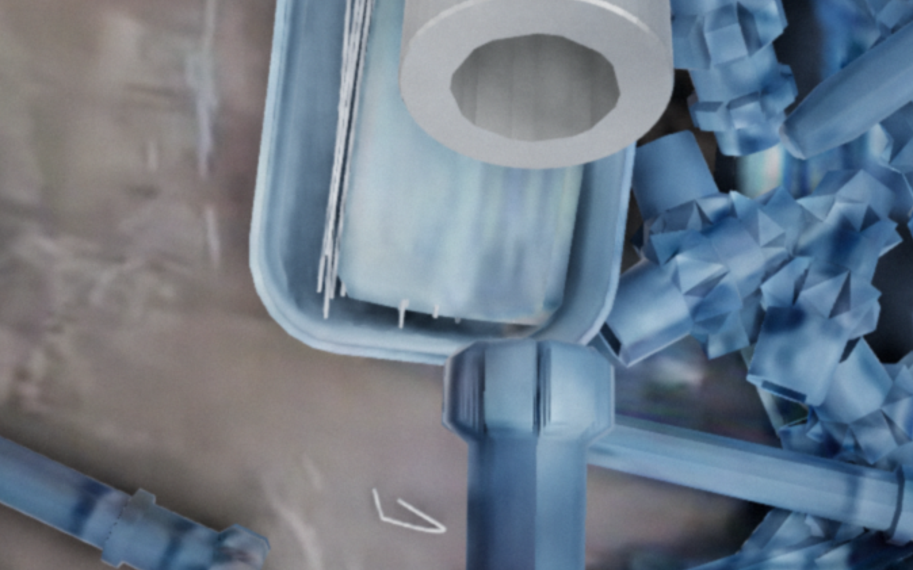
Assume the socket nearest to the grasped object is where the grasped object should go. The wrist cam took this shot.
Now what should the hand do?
Tilt the grasped object's tail end 15.3° toward the camera, pivoting on its leading end. Then guide it straight in.
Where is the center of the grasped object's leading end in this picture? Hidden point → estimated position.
(529, 350)
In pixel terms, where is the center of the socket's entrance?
(535, 91)
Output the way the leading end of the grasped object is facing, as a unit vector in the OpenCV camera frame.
[0.03, -0.97, 0.25]
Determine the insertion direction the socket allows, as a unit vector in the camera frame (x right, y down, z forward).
[0.03, -0.87, 0.50]
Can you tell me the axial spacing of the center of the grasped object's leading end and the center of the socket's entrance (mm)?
35.2
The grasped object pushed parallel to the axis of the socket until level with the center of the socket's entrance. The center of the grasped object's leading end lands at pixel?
(534, 89)
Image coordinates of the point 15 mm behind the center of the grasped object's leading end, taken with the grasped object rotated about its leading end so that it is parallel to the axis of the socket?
(526, 487)
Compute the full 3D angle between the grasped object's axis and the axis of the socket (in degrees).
15.3
